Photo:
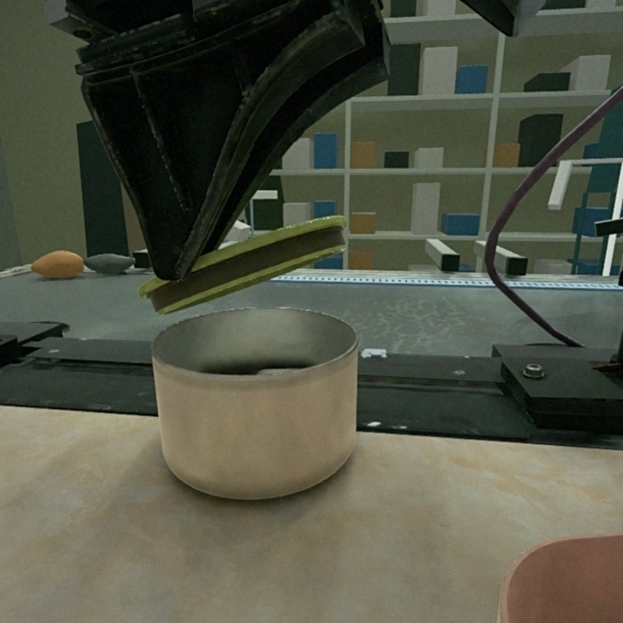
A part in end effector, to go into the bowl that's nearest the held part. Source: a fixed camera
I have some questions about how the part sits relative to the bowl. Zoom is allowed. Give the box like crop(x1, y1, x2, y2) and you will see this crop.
crop(40, 150, 400, 510)
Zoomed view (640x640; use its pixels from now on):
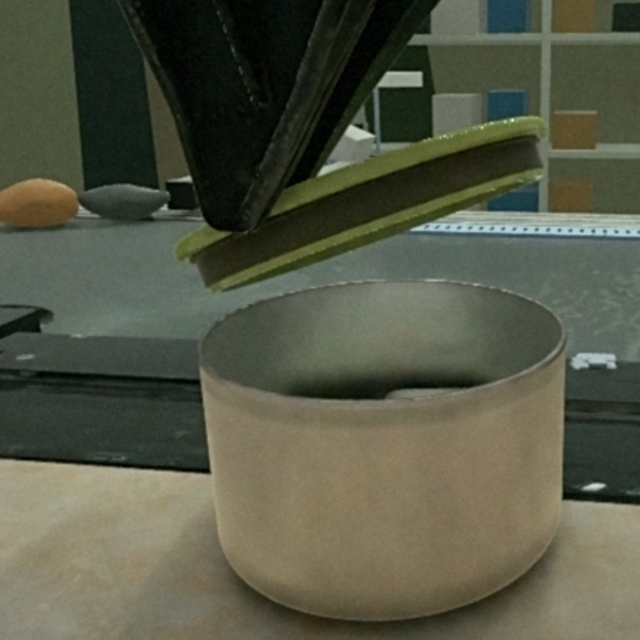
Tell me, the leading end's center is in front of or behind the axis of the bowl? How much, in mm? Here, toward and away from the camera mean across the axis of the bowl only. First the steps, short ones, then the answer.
Leading end at x=381, y=235, bowl at x=386, y=330
Gap along the axis ≈ 30.8 mm
Pushed straight in, it lands at x=385, y=329
Its miss has a component of 0.5 px away from the viewer
Scale that way ≈ 0.98 px/mm
Offset = 0.5 / 0.98 = 0.5 mm
So: behind, 0.5 mm
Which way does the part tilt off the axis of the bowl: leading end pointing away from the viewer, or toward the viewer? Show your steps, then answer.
If it were straight, the part would be seen about 79° from end-on
It's seen about 92° from end-on
Its tail end leans 92 - 79 = 13° away from the viewer, so its leading end points toward the viewer
So: toward
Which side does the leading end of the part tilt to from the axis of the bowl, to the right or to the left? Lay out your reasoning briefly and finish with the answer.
Leading end at x=381, y=235
10 mm back along its center line: x=370, y=204
If it were straight, that would be at x=380, y=203
The difference has a component of 10.3 px to the left
At about 3.29 px/mm, that's 10.3 / 3.29 = 3.1 mm
Its tail end leans asin(3.1 / 10) = 18° that way, so its leading end points to the right
So: right
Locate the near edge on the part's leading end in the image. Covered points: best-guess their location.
x=366, y=233
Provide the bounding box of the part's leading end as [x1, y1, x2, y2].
[211, 175, 542, 295]
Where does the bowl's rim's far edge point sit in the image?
x=384, y=285
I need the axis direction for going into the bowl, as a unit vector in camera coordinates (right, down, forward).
[0.00, 0.97, 0.26]
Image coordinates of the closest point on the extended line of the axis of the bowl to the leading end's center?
x=383, y=235
